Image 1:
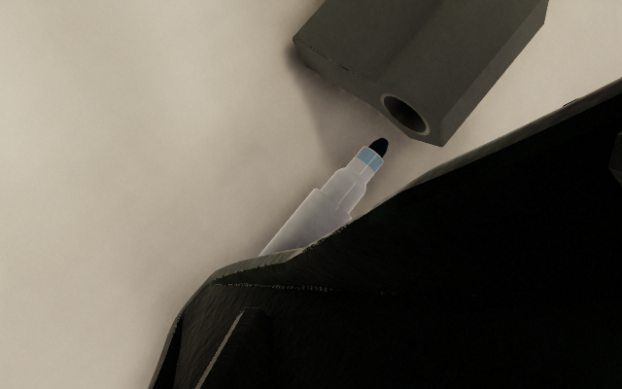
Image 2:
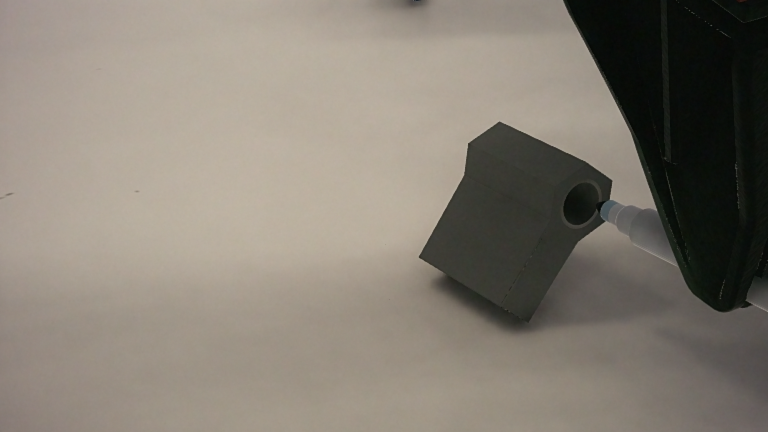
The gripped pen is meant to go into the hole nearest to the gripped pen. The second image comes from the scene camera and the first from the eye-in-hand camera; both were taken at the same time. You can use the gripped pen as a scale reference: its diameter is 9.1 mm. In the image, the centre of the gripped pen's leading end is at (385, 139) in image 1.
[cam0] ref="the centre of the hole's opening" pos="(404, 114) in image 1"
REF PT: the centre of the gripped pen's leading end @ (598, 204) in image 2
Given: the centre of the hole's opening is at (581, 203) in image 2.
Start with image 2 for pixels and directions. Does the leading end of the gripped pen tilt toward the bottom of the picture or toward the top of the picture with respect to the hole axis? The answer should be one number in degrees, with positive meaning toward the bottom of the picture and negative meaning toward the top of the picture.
0

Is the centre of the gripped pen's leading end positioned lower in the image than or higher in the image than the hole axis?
higher

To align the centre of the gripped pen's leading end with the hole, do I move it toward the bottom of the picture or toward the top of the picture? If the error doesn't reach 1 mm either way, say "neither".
down

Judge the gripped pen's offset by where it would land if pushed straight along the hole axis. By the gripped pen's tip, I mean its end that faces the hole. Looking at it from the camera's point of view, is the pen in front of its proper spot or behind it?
front

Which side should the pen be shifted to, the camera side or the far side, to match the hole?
The far side, 2 mm.
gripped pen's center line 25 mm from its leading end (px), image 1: (303, 239)
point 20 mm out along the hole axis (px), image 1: (341, 190)
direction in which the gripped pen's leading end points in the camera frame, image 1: [0.64, -0.76, 0.10]
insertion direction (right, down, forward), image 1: [0.64, -0.76, 0.10]
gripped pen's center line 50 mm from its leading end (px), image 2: (750, 278)
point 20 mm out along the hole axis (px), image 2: (636, 231)
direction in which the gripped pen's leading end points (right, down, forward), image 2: [-0.55, -0.32, 0.78]
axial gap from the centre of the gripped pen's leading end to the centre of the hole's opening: 7 mm
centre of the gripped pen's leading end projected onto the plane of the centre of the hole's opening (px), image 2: (578, 195)
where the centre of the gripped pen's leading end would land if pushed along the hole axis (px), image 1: (408, 112)
